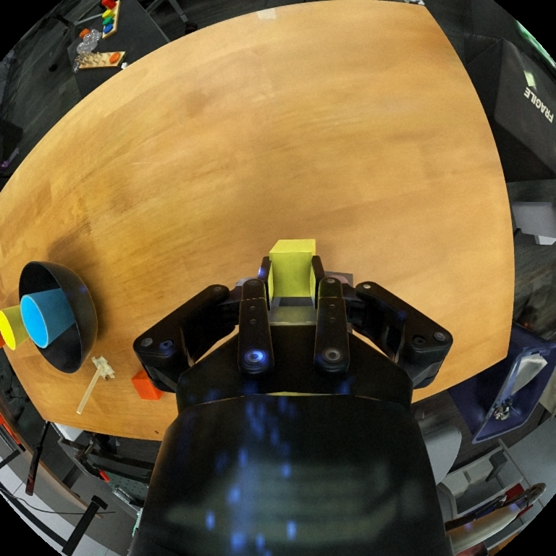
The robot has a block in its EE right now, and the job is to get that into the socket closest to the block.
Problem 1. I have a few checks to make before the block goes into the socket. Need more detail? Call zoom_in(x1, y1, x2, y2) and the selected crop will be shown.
zoom_in(230, 220, 340, 330)
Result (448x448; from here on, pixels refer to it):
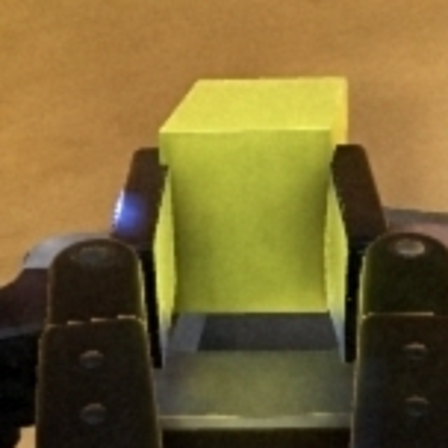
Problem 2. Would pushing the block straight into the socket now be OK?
No. Swing the block's back end 18° closer to the camera, pivoting on its leading end. Then slide it straight in.
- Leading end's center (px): (262, 275)
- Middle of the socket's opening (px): (264, 289)
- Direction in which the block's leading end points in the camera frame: [0.05, 0.90, 0.44]
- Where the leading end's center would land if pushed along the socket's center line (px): (263, 289)
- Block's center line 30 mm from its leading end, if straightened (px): (258, 149)
